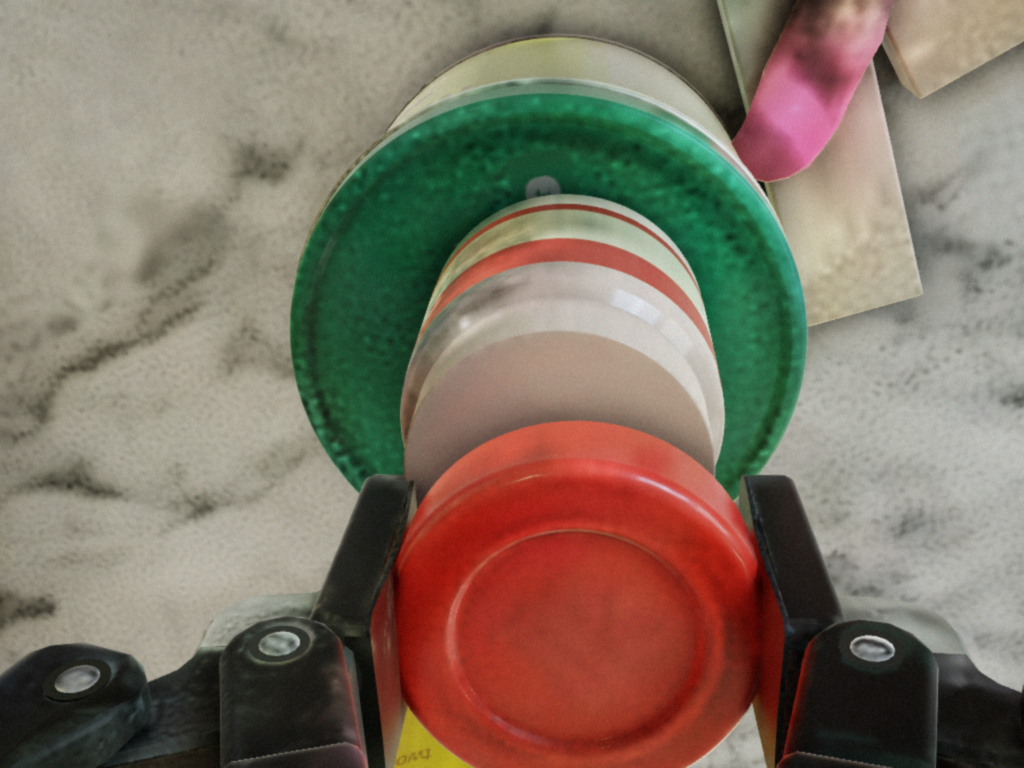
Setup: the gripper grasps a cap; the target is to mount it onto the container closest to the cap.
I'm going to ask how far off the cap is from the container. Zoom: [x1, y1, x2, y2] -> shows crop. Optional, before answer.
[290, 138, 920, 768]
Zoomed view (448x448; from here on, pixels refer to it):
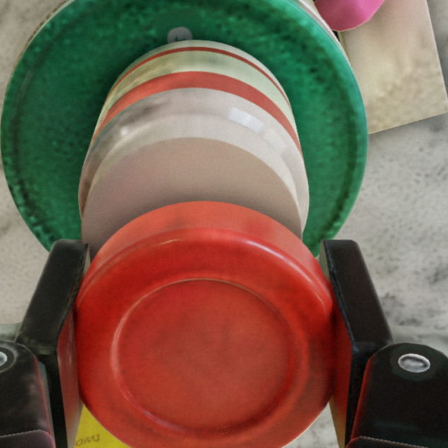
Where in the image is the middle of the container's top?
[191, 239]
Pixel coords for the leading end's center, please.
[204, 316]
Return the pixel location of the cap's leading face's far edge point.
[200, 421]
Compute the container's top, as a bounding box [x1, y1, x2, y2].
[80, 136, 303, 331]
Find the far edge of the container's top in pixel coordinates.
[188, 333]
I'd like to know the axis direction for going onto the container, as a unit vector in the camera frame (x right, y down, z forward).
[0.06, -0.41, 0.91]
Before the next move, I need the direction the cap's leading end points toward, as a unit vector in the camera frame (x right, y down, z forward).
[0.07, -0.35, 0.93]
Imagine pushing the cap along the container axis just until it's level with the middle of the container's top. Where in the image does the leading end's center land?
[204, 289]
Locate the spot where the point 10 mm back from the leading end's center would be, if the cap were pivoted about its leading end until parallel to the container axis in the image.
[203, 351]
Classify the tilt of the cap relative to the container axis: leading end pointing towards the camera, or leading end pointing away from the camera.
away
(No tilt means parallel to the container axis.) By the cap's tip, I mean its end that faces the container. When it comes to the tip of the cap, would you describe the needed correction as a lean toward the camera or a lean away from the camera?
Toward
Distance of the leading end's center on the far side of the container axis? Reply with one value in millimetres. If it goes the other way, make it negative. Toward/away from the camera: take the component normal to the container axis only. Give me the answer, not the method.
+10.2
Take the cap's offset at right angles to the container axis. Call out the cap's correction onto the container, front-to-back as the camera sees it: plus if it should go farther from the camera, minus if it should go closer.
-10.2 mm
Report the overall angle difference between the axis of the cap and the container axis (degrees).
4°
